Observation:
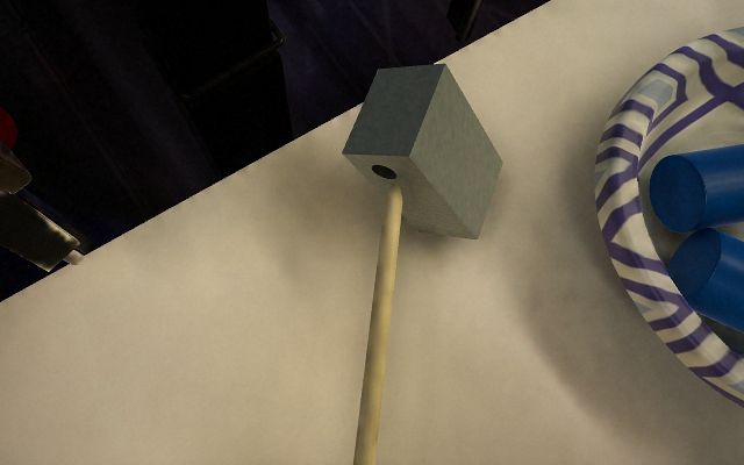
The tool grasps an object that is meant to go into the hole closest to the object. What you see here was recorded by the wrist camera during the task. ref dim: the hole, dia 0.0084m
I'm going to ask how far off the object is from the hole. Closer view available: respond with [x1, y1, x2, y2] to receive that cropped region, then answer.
[330, 140, 450, 260]
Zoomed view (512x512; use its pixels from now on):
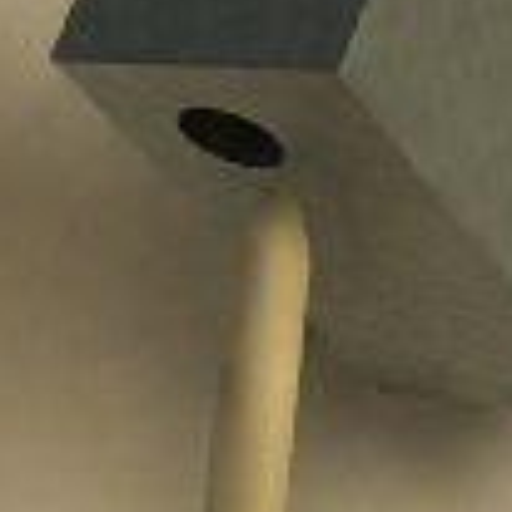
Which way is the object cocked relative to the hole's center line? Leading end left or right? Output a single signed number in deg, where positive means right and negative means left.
-13.7
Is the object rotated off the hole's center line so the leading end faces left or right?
left
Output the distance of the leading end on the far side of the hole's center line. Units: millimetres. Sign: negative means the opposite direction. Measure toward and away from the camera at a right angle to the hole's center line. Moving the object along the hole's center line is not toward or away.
+1.2
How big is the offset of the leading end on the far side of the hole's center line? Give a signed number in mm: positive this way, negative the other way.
+1.2
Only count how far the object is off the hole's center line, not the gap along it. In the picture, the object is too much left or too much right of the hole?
Too much right
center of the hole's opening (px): (231, 138)
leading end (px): (280, 189)
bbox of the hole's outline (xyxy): [176, 107, 285, 168]
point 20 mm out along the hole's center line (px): (133, 379)
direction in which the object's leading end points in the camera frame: [0.12, -0.94, 0.32]
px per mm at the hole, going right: 13.7
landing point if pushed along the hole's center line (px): (288, 167)
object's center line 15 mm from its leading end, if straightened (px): (208, 369)
